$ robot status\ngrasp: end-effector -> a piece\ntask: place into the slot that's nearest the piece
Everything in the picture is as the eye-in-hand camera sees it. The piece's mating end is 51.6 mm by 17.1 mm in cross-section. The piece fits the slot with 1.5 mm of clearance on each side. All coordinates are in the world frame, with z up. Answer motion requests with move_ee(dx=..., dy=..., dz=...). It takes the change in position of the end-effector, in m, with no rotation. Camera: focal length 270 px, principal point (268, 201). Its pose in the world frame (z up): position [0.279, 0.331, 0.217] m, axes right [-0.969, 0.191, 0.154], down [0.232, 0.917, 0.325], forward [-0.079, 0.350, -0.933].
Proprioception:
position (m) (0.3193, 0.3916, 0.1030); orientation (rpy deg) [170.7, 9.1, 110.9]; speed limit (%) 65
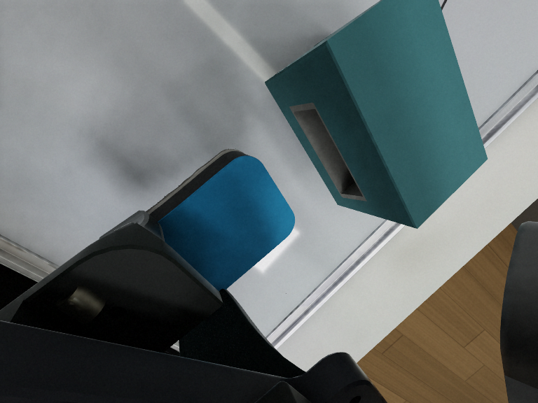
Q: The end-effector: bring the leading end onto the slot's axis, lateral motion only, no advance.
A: move_ee(dx=-0.0030, dy=0.0069, dz=0.0005)
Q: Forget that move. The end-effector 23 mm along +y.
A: move_ee(dx=0.0000, dy=0.0230, dz=0.0000)
